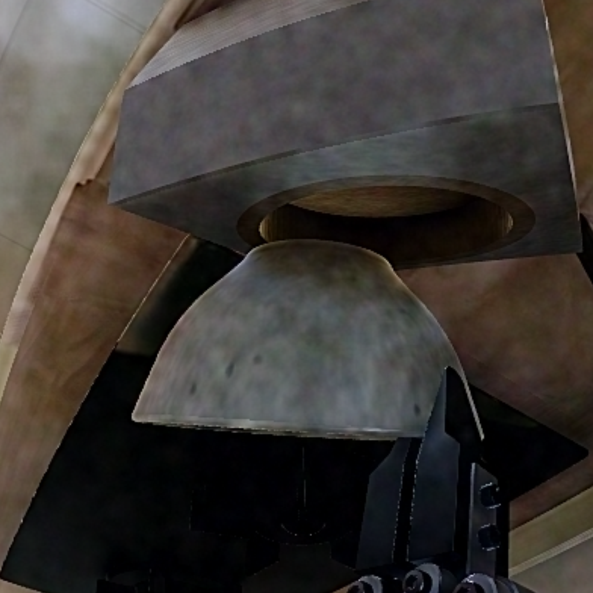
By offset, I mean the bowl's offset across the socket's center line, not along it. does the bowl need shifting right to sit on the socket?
yes
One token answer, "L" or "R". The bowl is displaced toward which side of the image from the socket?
L
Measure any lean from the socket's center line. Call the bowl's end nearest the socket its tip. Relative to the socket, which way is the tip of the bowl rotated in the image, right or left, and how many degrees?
Right, 5 degrees
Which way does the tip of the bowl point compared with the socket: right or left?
Right
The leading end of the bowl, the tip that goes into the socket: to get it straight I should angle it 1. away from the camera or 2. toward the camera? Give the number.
2
